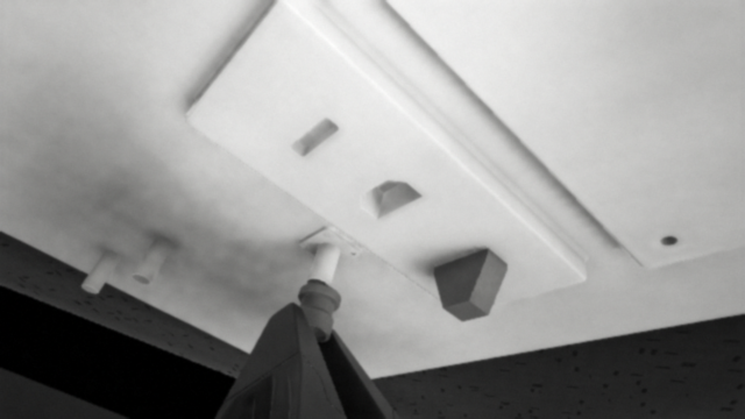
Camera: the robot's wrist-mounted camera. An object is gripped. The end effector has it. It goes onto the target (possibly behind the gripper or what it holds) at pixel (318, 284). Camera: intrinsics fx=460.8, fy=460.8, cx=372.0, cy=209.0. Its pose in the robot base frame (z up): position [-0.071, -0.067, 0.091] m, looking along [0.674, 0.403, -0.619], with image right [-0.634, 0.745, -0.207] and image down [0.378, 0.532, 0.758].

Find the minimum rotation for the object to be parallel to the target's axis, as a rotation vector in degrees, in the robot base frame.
[1, 2, 0]

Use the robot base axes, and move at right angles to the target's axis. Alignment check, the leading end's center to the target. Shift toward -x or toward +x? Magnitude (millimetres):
0.8 mm -x

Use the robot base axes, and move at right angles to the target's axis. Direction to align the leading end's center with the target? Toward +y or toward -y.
-y

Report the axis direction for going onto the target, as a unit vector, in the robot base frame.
[0.00, 0.00, -1.00]

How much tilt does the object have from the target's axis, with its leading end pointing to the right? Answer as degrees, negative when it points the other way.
-1.3

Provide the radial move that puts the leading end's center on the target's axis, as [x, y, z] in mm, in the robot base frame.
[-0.8, -2.6, 0.0]

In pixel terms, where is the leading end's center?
(321, 293)

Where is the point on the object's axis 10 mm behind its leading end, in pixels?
(313, 319)

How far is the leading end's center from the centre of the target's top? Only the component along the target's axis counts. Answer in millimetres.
2.0 mm

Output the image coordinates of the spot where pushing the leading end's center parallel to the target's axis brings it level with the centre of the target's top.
(322, 288)

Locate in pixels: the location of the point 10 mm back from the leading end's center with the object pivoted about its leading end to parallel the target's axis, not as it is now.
(312, 320)
